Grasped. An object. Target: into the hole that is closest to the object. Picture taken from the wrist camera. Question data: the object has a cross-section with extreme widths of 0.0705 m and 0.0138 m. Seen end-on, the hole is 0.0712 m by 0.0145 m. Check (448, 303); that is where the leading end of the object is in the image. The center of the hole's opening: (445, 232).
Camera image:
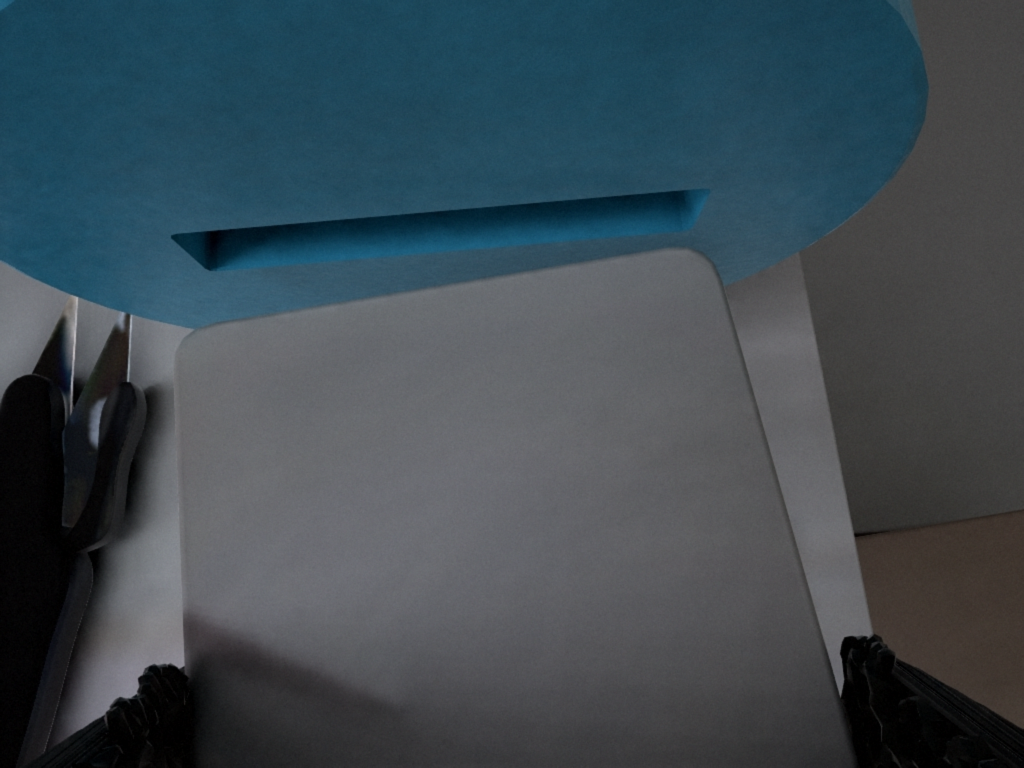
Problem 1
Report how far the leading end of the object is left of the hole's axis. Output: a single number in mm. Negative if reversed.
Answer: 0.2

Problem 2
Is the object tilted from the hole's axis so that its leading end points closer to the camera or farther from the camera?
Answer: Farther

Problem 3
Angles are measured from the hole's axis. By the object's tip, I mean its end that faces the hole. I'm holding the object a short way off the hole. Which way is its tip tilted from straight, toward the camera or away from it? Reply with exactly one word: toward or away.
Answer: away

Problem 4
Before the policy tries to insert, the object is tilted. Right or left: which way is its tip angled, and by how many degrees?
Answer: Left, 5 degrees

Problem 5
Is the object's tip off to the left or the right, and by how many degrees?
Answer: The left, 5°

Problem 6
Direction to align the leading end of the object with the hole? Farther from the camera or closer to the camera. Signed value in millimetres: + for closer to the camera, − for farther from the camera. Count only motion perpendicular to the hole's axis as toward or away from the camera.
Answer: -0.3

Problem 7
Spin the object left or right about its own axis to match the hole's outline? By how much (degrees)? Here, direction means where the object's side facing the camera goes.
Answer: 0°

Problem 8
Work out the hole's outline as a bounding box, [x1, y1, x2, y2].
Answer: [166, 187, 712, 272]

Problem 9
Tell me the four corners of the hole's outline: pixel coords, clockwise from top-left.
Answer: (166, 234), (712, 187), (691, 230), (208, 272)

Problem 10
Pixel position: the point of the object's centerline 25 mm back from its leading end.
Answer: (476, 482)

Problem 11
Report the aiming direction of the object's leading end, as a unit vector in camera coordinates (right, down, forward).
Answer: [-0.17, -0.93, 0.33]

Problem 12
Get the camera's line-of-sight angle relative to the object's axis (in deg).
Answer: 65

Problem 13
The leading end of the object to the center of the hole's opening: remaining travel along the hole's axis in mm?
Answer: 10.4 mm

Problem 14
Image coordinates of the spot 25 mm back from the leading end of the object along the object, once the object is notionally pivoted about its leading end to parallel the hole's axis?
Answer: (461, 488)

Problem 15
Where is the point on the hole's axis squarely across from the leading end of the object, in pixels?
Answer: (450, 304)

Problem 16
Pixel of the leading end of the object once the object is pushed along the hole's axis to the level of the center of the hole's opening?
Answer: (443, 231)

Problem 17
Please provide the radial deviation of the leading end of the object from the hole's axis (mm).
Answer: 0.4
